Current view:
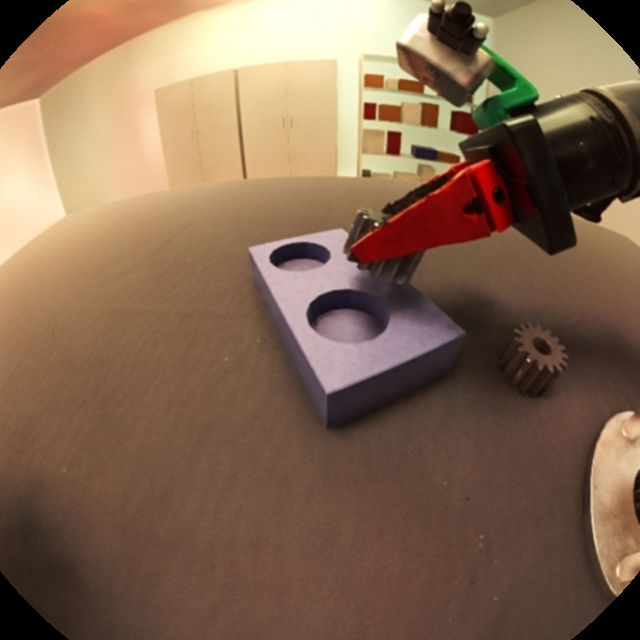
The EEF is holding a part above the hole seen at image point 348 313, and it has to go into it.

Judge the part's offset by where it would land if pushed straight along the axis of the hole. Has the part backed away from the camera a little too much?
Yes
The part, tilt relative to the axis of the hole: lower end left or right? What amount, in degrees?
Left, 18 degrees
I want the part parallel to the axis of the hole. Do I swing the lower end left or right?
Right
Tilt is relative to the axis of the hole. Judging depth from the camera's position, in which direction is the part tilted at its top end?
Away from the camera's position
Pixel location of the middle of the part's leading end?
(376, 263)
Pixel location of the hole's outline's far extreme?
(351, 289)
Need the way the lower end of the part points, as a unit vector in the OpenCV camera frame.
[-0.31, 0.75, 0.58]
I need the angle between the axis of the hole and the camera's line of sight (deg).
50 degrees
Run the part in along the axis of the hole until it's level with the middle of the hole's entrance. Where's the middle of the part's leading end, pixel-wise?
(374, 286)
